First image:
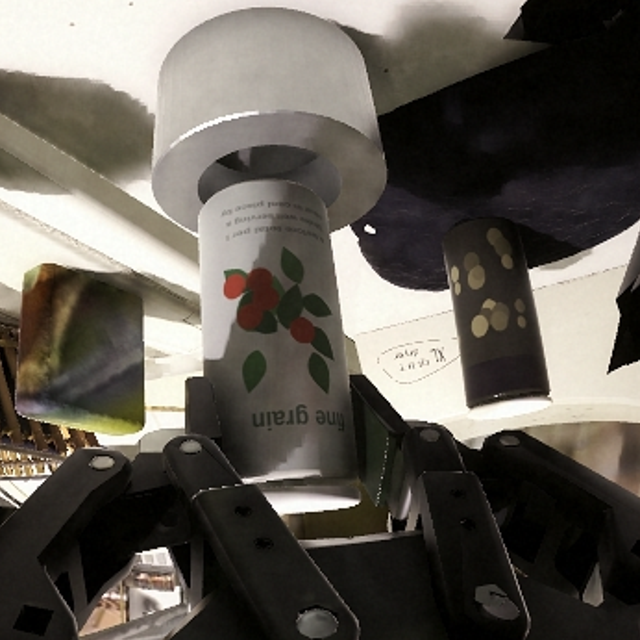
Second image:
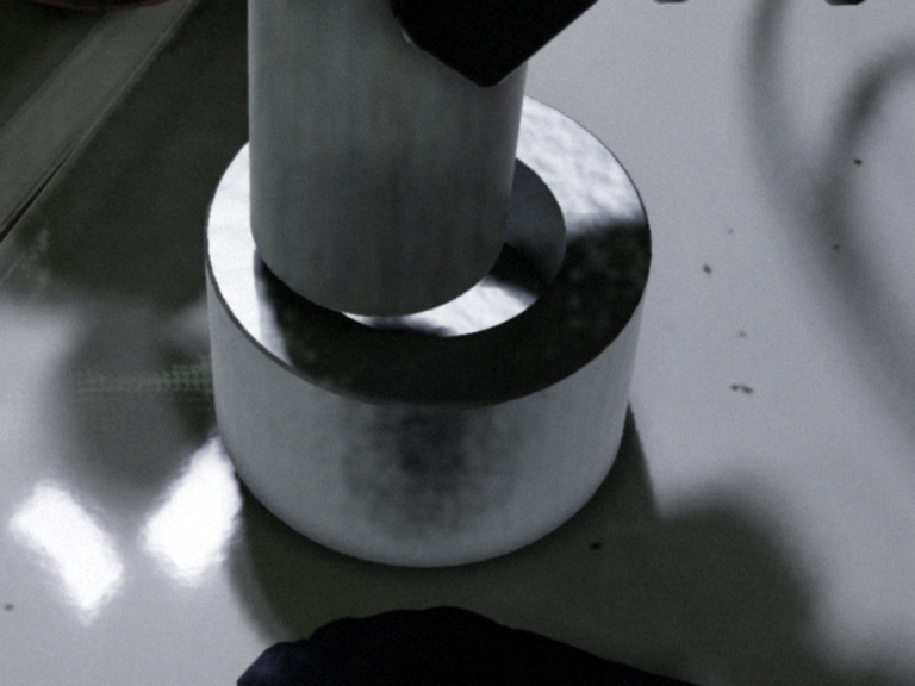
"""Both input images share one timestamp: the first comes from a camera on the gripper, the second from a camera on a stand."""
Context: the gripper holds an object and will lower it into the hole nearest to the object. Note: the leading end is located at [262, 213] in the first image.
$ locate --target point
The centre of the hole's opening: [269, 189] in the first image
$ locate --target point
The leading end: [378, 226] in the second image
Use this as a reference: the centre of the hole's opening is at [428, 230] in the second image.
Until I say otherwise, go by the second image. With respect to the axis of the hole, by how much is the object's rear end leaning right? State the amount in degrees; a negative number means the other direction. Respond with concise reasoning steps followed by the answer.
Leading end at [378, 226]
30 mm back along its center line: [385, 97]
If it were straight, that would be at [381, 95]
The difference has a component of 3.8 px right
At about 6.54 px/mm, that's 3.8 / 6.54 = 0.6 mm
Its rear end leans asin(0.6 / 30) = 1° that way, so its leading end points left
Answer: 1

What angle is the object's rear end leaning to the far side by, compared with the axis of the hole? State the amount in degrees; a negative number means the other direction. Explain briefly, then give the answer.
If it were straight, the object would be seen about 42° from end-on
It's seen about 41° from end-on
Its rear end leans 42 - 41 = 1° to the near side, so its leading end points to the far side
Answer: -1

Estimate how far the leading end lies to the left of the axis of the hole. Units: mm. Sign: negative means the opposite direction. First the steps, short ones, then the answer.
Leading end at [378, 226], hole at [428, 230]
Gap along the axis ≈ 3.4 mm
Pushed straight in, it lands at [378, 240]
Its miss has a component of 49.7 px left
Scale that way ≈ 6.06 px/mm
Offset = 49.7 / 6.06 = 8.2 mm
Answer: 8.2

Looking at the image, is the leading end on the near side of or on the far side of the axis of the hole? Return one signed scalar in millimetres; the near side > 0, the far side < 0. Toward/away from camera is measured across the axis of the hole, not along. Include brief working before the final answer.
The second image: leading end at [378, 226], hole at [428, 230]
The first image: leading end at [262, 213], hole at [269, 189]
Let g be the gap along the axis, d the offset away from the second image's camera, and s the offset to the right in the second image
s ≈ -8.2 mm
In the second image it looks 0.3 mm out along the axis: 0.67 g + 0.74 d + 0.01 s = 0.3
In the first image it looks 7.3 mm out along the axis: 0.83 g - 0.33 d - 0.44 s = 7.3
Solving: g = 3.4 mm, d = -2.6 mm
Answer: 2.6
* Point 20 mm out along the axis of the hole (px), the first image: [273, 245]
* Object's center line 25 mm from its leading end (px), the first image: [267, 283]
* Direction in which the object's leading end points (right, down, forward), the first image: [-0.01, -0.91, 0.41]
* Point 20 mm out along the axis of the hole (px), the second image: [432, 146]
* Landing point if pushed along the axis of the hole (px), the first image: [261, 204]

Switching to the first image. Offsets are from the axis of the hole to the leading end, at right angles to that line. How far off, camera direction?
8.1 mm too far from the camera.

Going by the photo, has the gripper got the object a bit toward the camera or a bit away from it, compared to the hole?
A bit away from the camera, 8.1 mm.
